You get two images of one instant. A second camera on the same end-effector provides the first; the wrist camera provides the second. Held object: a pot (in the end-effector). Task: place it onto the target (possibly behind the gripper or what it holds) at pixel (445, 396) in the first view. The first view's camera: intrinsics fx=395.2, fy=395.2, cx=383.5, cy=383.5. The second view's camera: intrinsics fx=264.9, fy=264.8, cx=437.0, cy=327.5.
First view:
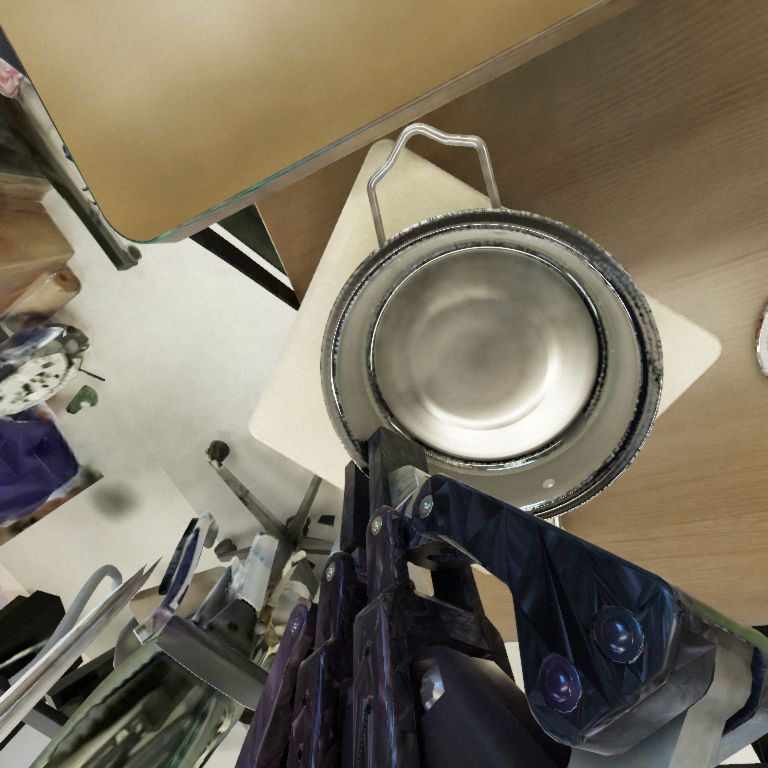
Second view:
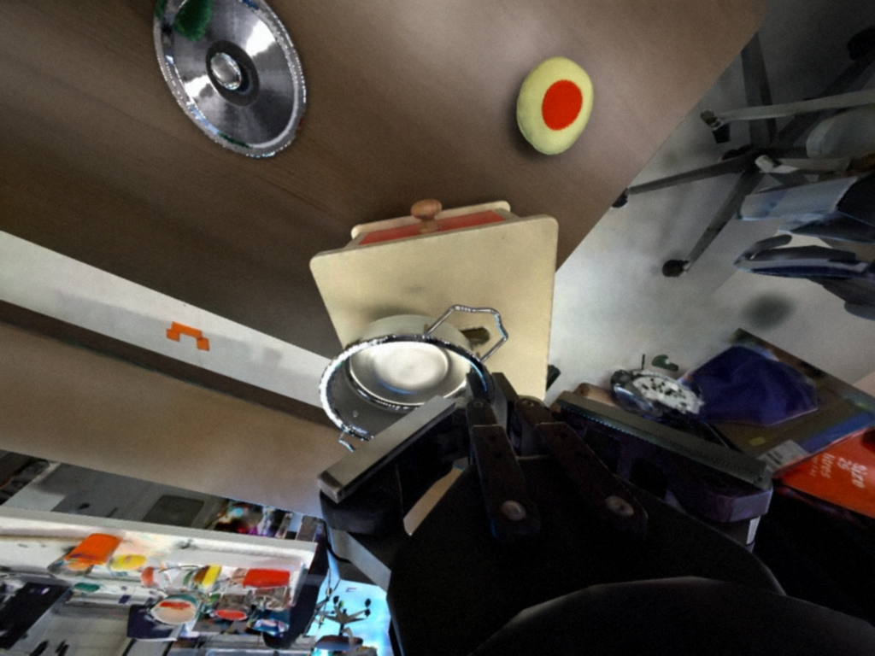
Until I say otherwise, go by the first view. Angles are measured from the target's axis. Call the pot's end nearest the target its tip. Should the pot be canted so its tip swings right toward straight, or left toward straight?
Left
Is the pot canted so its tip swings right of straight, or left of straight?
Right
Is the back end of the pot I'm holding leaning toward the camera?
Yes.
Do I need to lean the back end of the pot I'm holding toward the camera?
No.
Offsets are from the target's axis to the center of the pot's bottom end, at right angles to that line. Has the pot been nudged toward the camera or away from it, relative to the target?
Toward it
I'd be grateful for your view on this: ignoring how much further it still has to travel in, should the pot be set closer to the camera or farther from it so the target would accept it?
farther
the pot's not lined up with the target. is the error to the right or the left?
to the right
